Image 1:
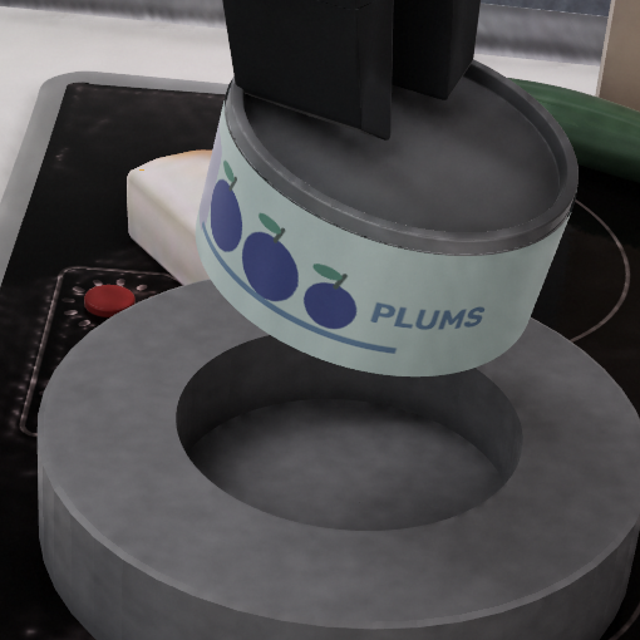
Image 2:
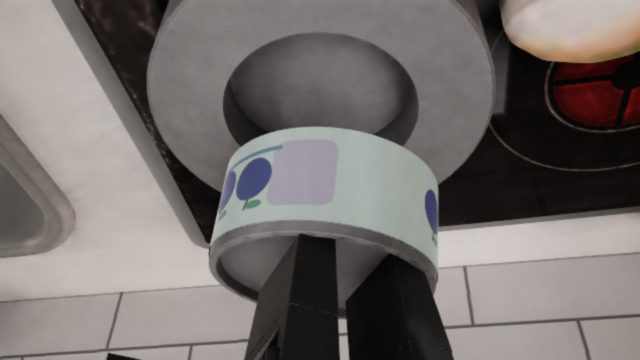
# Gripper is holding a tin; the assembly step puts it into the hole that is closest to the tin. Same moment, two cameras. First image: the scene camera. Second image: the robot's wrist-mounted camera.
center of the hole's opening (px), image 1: [351, 421]
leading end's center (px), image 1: [367, 259]
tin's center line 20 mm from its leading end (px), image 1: [394, 173]
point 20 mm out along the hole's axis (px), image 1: [360, 335]
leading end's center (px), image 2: [331, 189]
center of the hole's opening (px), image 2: [320, 115]
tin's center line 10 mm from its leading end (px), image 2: [328, 218]
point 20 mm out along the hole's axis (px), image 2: [319, 157]
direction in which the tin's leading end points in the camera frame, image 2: [0.11, -0.85, 0.51]
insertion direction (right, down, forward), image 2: [0.02, -0.75, 0.66]
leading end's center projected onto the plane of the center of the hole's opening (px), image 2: [331, 113]
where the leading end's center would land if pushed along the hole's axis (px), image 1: [352, 410]
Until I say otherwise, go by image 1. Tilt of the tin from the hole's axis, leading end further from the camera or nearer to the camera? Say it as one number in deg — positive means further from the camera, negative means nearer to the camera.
+6.3
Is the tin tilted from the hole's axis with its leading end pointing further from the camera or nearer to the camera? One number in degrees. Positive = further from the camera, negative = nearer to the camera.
+6.3
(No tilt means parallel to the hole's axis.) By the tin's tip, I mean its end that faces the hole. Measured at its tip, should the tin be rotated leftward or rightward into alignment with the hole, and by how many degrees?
Rightward, 9.3°
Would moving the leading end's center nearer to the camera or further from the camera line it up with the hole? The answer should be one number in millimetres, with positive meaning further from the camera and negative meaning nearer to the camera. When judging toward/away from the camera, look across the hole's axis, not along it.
-3.9
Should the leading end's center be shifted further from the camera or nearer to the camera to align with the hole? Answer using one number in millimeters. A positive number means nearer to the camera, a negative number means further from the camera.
+3.9
